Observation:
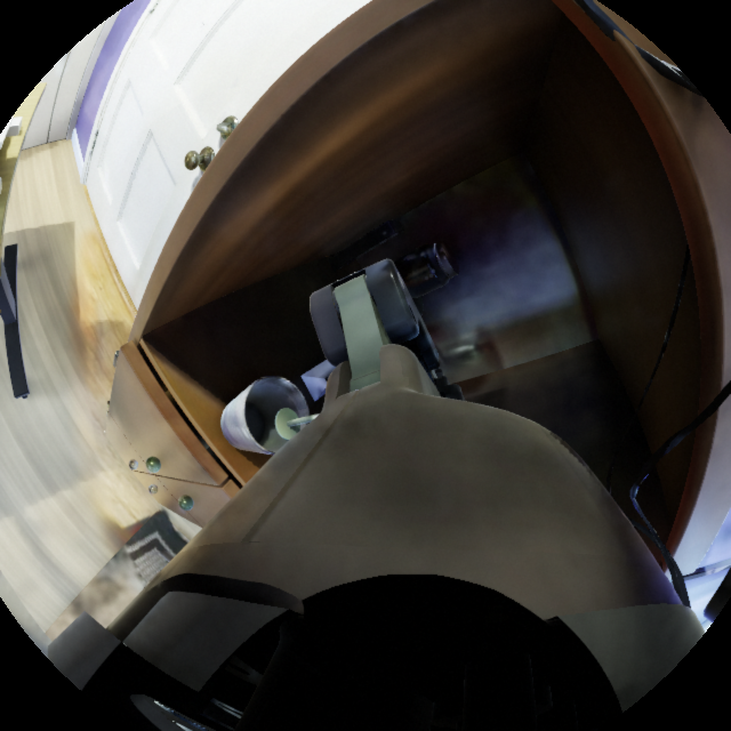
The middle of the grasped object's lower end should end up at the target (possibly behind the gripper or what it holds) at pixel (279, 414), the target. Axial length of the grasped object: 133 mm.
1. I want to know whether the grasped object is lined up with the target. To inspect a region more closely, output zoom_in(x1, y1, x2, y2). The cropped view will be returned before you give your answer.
zoom_in(200, 350, 360, 510)
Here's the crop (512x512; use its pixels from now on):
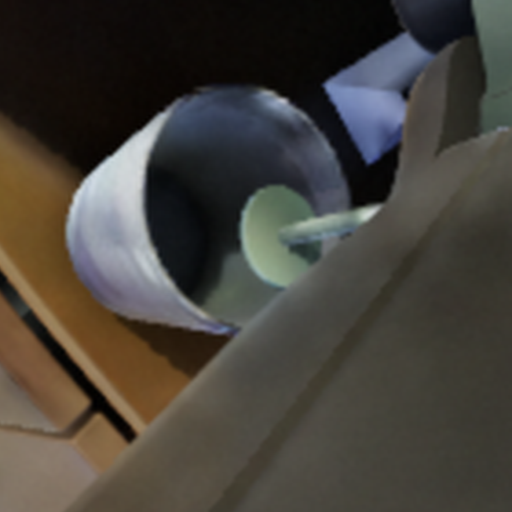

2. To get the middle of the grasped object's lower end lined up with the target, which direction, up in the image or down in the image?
up

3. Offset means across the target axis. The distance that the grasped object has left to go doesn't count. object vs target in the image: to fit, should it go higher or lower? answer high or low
high

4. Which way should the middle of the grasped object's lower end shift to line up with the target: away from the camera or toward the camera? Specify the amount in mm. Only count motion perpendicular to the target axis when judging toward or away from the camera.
away, 1.6 mm

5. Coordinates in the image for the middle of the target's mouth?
[253, 206]

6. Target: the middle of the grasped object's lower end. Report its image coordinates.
[279, 237]

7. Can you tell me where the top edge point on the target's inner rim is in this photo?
[223, 89]

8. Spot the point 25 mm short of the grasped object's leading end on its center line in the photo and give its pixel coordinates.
[349, 221]

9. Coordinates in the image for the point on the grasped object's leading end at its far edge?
[314, 227]

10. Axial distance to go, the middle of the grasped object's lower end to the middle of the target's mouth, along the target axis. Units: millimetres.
9.8 mm

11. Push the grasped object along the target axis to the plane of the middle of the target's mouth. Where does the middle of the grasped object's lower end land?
[258, 242]

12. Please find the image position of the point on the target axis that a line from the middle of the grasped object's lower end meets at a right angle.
[274, 200]

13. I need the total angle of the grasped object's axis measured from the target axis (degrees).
6 degrees
